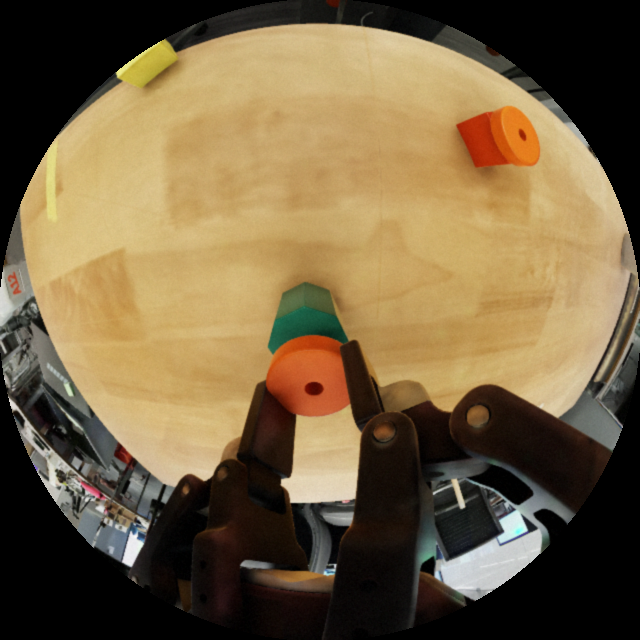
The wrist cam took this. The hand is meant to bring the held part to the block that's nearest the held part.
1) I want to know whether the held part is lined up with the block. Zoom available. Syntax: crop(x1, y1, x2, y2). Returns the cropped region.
crop(230, 270, 390, 430)
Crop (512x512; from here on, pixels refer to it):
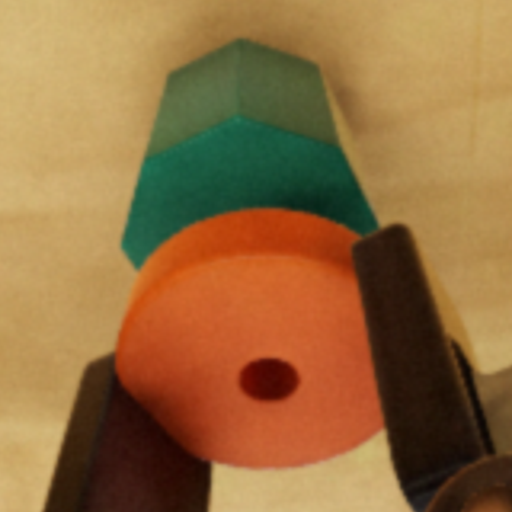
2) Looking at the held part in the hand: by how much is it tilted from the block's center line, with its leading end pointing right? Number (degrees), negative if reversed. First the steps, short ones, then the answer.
Leading end at (266, 326)
10 mm back along its center line: (266, 379)
If it were straight, that would be at (269, 379)
The difference has a component of 2.7 px left
At about 8.31 px/mm, that's 2.7 / 8.31 = 0.3 mm
Its back end leans asin(0.3 / 10) = 2° that way, so its leading end points right
Answer: 2
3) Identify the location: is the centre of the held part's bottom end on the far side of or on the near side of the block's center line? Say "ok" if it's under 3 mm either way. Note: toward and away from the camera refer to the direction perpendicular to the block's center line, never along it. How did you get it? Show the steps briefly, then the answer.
Leading end at (266, 326), block at (248, 240)
Gap along the axis ≈ 17.7 mm
Pushed straight on, it lands at (263, 251)
Its miss has a component of 11.3 px to the far side
Scale that way ≈ 5.48 px/mm
Offset = 11.3 / 5.48 = 2.1 mm
Answer: ok
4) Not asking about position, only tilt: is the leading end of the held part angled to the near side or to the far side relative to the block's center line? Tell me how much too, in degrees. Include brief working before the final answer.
If it were straight, the held part would be seen about 40° from end-on
It's seen about 40° from end-on
Its back end leans 40 - 40 = 0°
Answer: 0 degrees
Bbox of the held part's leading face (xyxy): [127, 205, 405, 420]
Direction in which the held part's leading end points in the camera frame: [-0.02, -0.44, 0.90]
